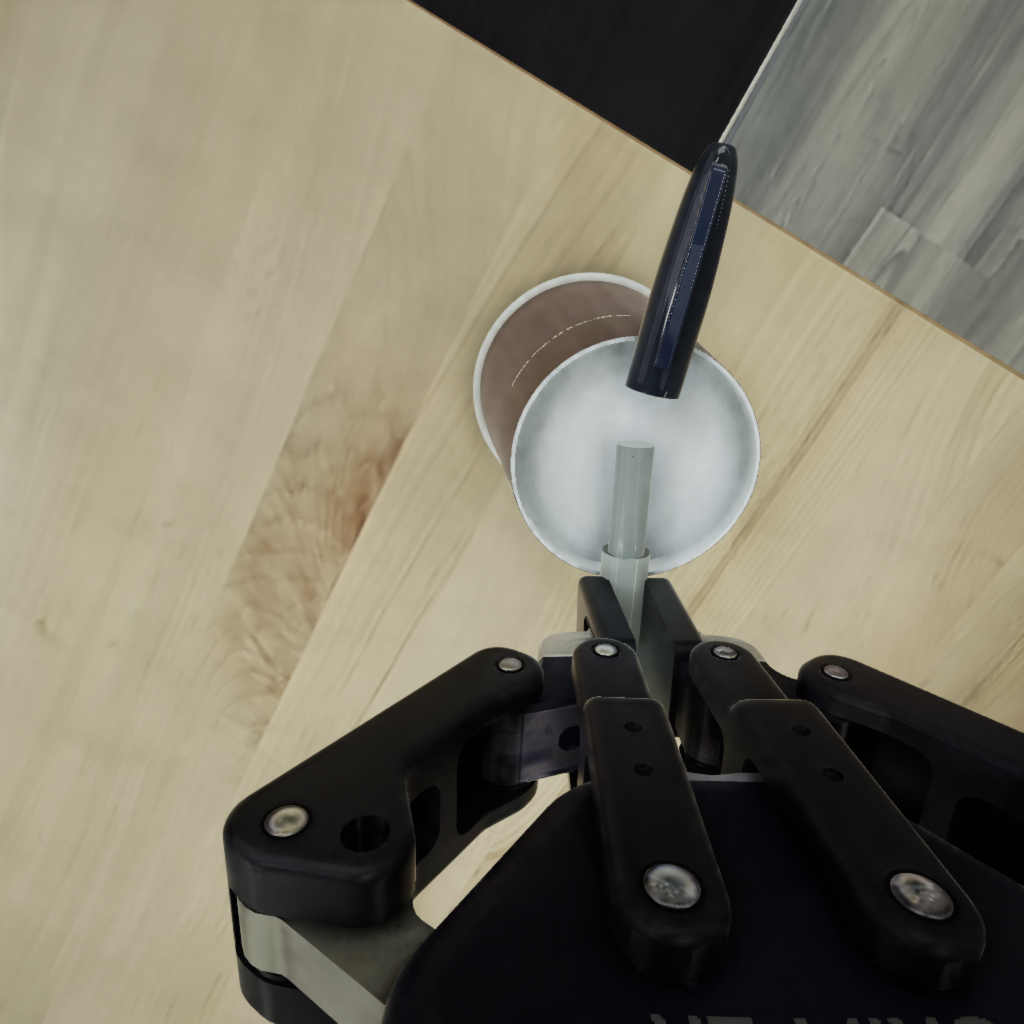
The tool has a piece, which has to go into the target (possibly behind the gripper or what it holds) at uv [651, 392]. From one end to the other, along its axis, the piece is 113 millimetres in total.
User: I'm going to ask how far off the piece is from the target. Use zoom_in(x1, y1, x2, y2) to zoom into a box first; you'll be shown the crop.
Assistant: zoom_in(470, 360, 720, 610)
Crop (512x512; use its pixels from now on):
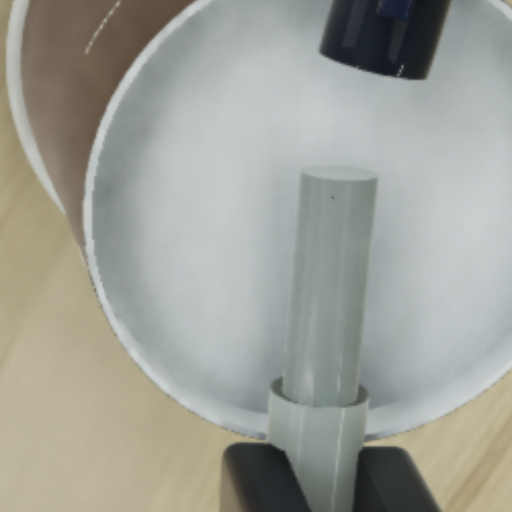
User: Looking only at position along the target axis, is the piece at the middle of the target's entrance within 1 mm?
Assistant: No
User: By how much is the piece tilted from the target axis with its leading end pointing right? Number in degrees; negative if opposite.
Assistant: -10.8
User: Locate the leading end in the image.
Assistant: (339, 172)
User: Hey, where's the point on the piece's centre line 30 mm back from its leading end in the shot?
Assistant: (317, 416)
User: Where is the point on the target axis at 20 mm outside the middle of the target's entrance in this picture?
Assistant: (322, 236)
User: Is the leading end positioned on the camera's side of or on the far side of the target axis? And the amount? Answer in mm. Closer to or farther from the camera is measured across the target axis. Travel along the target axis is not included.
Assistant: Far side, 2.8 mm
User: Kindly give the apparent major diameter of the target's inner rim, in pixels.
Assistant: 95 px
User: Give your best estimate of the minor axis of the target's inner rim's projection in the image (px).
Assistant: 11 px
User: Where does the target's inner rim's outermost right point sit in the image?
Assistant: (418, 78)
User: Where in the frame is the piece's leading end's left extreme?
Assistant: (300, 169)
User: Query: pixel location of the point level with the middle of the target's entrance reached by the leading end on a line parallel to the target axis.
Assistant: (371, 63)
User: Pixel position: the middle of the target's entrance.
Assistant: (371, 66)
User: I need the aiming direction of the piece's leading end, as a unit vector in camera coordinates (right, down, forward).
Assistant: [0.04, -0.96, -0.29]
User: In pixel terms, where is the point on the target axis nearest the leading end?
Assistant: (339, 177)
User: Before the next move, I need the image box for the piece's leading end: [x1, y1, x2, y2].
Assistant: [300, 165, 378, 180]
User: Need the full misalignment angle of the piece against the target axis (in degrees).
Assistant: 10.8°
